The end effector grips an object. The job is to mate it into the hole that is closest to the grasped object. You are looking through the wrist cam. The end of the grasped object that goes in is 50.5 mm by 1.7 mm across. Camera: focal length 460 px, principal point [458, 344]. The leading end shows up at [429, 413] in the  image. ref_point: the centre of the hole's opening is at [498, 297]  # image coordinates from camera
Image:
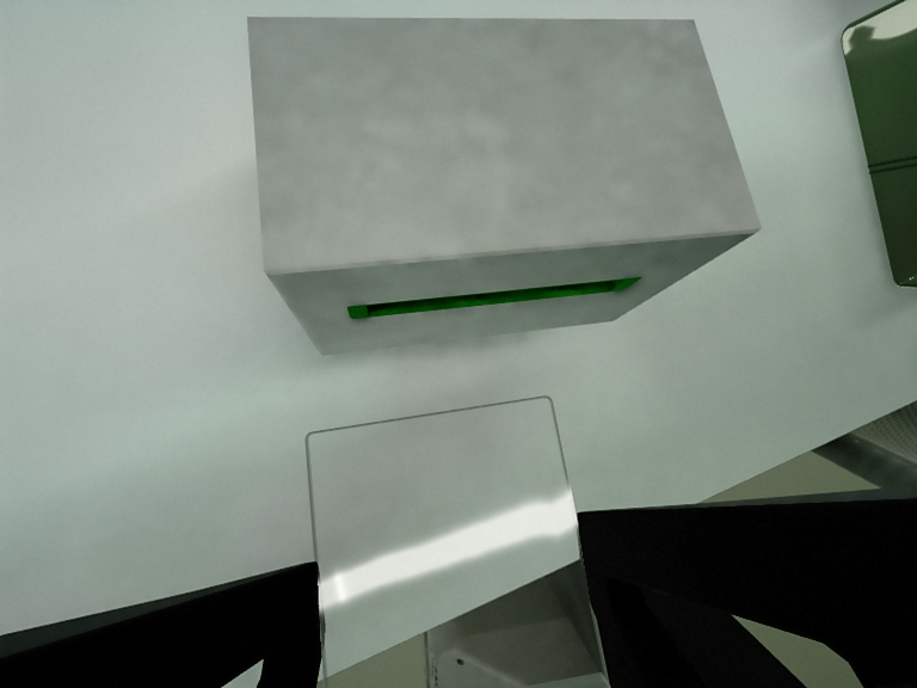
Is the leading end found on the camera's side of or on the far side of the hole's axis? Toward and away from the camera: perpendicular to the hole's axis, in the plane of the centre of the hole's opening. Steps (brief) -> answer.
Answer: Leading end at [429, 413], hole at [498, 297]
Gap along the axis ≈ 22.5 mm
Pushed straight in, it lands at [414, 308]
Its miss has a component of 2.5 px towards the camera
Scale that way ≈ 1.4 px/mm
Offset = 2.5 / 1.4 = 1.8 mm
=> camera's side

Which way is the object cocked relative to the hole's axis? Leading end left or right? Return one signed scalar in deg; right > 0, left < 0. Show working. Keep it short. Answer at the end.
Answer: Leading end at [429, 413]
30 mm back along its center line: [451, 571]
If it were straight, that would be at [451, 571]
The difference has a component of 0.1 px right
At about 5.28 px/mm, that's 0.1 / 5.28 = 0.0 mm
Its back end leans asin(0.0 / 30) = 0° that way
=> 0

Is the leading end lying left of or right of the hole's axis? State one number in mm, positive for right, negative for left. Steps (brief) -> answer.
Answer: Leading end at [429, 413], hole at [498, 297]
Gap along the axis ≈ 22.5 mm
Pushed straight in, it lands at [414, 308]
Its miss has a component of 84.5 px left
Scale that way ≈ 4.63 px/mm
Offset = 84.5 / 4.63 = 18.3 mm
=> -18.3

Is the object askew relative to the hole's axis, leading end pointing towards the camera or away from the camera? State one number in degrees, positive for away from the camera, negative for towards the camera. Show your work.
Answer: If it were straight, the object would be seen about 85° from end-on
It's seen about 85° from end-on
Its back end leans 85 - 85 = 0°
=> 0

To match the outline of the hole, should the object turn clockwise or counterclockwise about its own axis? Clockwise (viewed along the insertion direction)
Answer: clockwise

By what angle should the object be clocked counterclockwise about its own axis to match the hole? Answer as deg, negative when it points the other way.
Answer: -7

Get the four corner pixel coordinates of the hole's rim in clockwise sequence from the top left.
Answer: [366, 305], [625, 279], [610, 291], [368, 316]

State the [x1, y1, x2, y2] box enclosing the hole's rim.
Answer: [366, 279, 625, 316]

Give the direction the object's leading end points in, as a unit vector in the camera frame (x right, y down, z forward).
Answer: [-0.15, -0.96, 0.22]

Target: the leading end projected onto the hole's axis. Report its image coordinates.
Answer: [517, 400]
